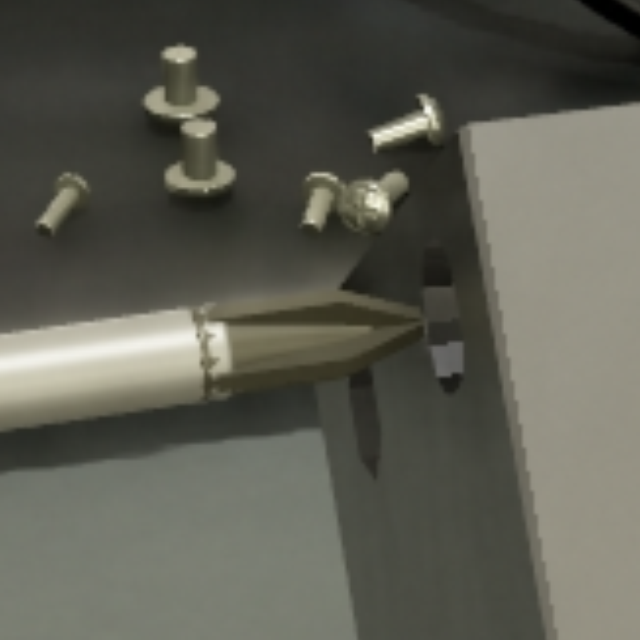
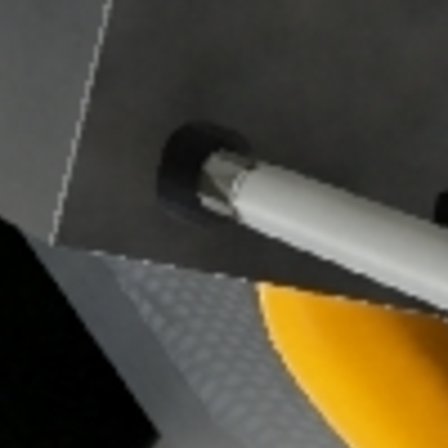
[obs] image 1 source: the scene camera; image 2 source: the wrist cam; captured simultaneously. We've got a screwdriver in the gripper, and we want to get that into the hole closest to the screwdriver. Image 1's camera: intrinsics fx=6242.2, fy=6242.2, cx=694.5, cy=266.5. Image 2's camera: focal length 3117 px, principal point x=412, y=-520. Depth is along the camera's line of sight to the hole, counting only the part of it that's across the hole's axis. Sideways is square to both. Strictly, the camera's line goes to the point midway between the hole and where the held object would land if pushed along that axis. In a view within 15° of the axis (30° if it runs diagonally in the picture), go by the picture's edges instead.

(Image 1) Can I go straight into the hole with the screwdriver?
Yes. It's lined up and straight, so guide it straight in.
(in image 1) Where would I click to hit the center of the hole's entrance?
x=442, y=317
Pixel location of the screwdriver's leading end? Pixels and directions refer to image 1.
x=421, y=323
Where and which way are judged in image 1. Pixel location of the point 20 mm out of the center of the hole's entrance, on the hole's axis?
x=113, y=360
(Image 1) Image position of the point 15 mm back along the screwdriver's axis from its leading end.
x=175, y=358
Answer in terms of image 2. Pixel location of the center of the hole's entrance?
x=205, y=174
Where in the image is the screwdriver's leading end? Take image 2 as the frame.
x=209, y=174
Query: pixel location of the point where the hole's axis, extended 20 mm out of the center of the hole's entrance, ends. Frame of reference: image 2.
x=285, y=209
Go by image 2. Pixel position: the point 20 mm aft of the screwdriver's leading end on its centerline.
x=294, y=207
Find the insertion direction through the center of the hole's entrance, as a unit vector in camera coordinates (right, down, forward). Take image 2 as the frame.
[-0.40, 0.05, 0.92]
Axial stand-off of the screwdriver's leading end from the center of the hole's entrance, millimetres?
1.3 mm
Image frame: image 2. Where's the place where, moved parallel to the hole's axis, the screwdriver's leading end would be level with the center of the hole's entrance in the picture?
x=204, y=171
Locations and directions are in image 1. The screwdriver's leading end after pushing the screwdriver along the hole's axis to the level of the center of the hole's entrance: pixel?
x=443, y=320
